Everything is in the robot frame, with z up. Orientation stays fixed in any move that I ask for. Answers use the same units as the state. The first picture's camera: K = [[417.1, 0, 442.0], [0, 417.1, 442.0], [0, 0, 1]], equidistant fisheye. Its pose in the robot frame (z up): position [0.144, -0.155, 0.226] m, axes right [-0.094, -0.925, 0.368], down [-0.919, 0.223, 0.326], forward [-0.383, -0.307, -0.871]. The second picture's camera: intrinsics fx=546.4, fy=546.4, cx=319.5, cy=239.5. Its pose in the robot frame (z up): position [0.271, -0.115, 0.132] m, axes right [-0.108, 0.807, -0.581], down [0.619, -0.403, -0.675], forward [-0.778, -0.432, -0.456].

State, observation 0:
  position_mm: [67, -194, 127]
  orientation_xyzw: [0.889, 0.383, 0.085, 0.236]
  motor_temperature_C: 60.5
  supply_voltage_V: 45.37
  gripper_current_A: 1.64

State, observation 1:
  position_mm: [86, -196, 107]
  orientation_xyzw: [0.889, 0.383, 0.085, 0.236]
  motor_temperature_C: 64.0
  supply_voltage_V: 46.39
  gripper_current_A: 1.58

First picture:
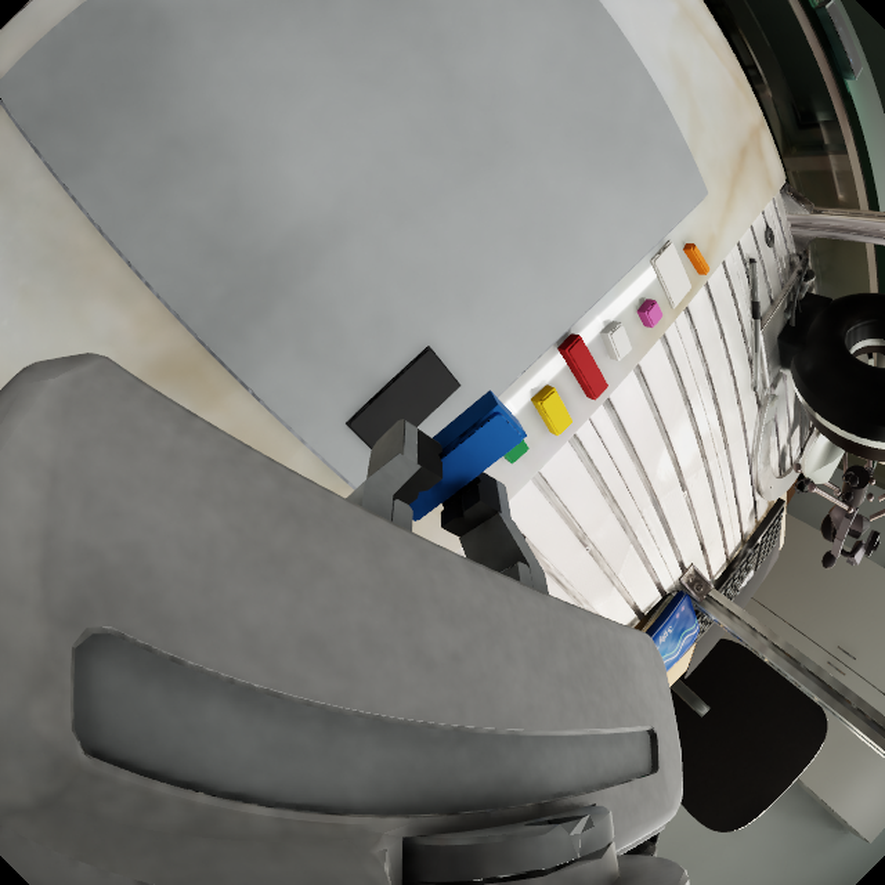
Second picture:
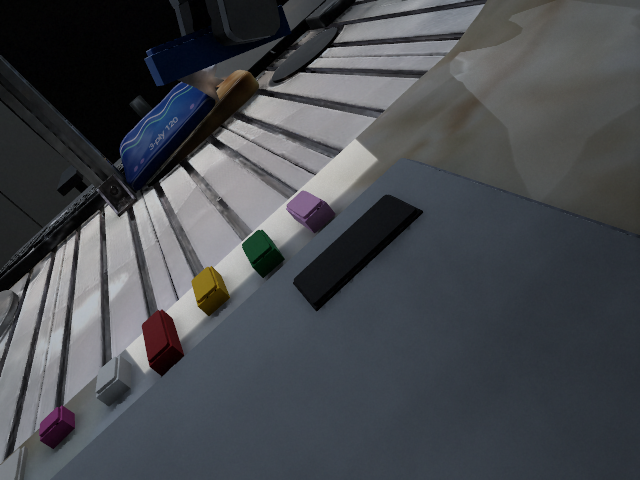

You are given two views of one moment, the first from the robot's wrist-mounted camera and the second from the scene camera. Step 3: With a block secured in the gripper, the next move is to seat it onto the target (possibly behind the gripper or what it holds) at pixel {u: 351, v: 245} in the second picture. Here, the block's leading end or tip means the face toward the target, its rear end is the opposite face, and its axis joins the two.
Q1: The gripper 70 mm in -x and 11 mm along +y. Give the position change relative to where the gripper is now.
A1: [-70, 11, 0]

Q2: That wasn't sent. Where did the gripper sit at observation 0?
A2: [67, -194, 127]
